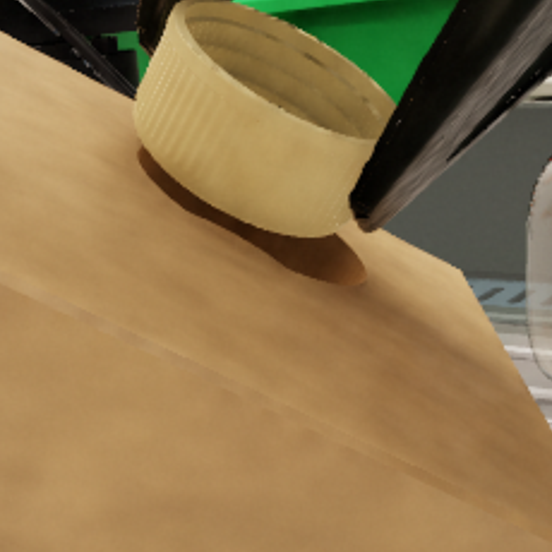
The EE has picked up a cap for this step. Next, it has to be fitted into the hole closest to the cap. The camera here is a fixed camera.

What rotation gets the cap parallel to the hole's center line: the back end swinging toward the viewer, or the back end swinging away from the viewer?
Away
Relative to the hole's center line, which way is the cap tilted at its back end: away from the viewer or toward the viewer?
Toward
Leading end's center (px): (239, 166)
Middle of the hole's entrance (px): (254, 211)
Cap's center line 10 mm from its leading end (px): (279, 94)
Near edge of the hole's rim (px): (238, 244)
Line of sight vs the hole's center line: 76°
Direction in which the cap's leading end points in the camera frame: [-0.42, 0.70, 0.58]
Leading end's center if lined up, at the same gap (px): (270, 183)
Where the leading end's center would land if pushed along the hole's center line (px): (224, 195)
